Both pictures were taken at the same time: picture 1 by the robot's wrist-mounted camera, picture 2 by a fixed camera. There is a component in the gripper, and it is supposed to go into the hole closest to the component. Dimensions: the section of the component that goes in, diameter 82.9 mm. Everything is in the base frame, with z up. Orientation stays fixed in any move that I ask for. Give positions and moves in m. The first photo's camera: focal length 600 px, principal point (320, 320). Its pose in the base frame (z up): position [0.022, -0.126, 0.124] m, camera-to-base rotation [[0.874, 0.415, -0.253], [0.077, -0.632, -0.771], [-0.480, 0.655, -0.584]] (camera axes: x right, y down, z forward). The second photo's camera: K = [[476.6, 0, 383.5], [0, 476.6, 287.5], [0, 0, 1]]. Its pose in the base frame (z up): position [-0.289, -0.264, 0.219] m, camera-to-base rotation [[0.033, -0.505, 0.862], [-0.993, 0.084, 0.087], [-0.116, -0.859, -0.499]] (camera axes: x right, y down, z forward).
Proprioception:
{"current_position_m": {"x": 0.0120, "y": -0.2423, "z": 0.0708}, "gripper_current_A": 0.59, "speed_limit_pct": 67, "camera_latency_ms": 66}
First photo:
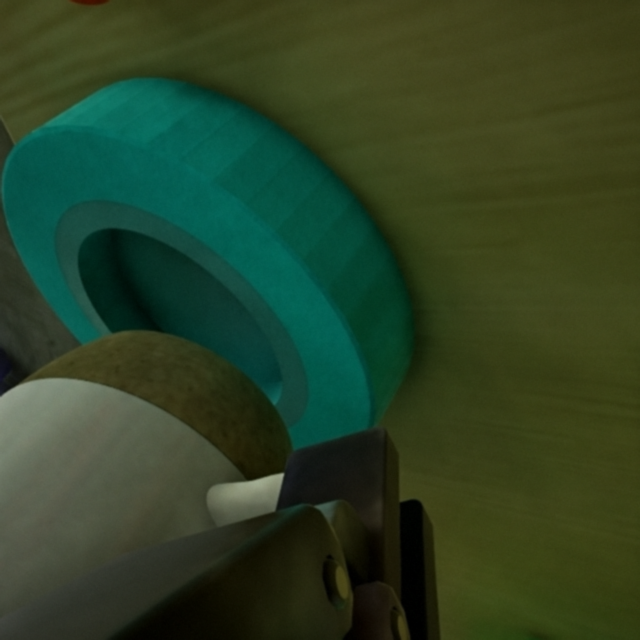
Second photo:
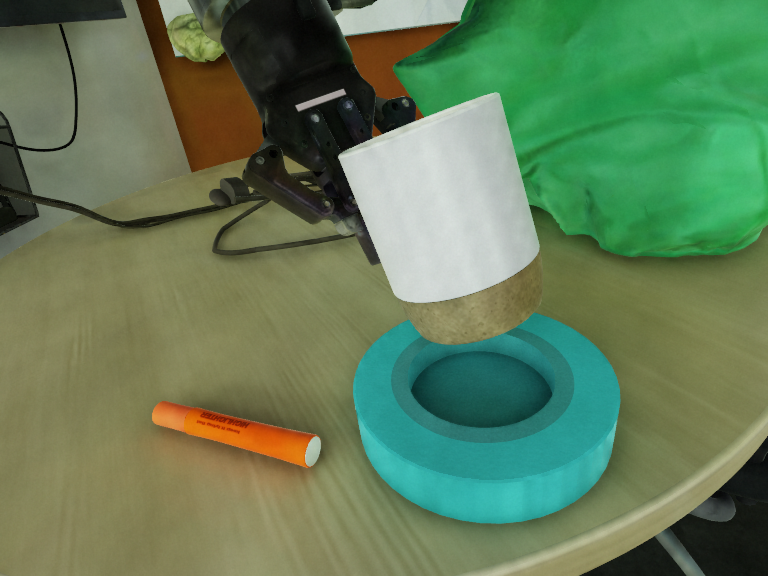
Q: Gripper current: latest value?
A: 0.59 A

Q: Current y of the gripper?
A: -0.2423

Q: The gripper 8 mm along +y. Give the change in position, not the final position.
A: {"x": 0.0000, "y": 0.0080, "z": 0.0000}

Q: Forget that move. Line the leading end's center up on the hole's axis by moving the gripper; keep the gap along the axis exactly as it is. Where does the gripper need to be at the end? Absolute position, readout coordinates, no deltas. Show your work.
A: Now at {"x": 0.0120, "y": -0.2423, "z": 0.0708}
Move by {"x": -0.0229, "y": 0.0034, "z": 0.0000}
x: 0.0120 - 0.0229 = -0.0109
y: -0.2423 + 0.0034 = -0.2389
z: 0.0708 + 0.0000 = 0.0708
Answer: {"x": -0.0109, "y": -0.2389, "z": 0.0708}
